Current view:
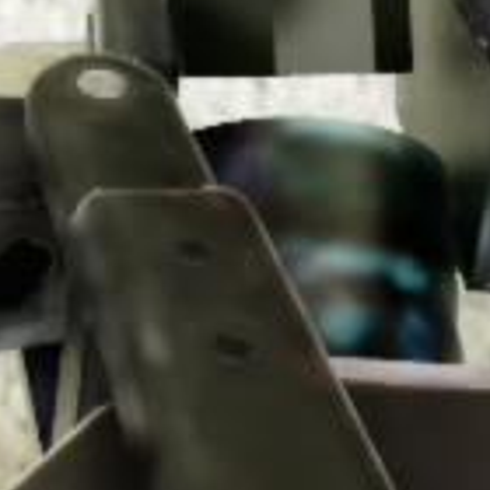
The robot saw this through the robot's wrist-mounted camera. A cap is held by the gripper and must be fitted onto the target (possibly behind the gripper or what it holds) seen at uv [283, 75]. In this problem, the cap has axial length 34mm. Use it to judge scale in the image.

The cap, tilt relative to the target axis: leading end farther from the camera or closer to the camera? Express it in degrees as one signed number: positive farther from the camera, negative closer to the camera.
27
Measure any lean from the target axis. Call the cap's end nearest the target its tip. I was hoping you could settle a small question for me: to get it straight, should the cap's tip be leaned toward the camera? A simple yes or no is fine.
Yes
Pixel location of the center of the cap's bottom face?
(291, 179)
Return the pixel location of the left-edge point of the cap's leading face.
(139, 181)
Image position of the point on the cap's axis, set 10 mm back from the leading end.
(295, 276)
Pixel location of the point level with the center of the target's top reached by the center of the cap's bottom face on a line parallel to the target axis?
(286, 74)
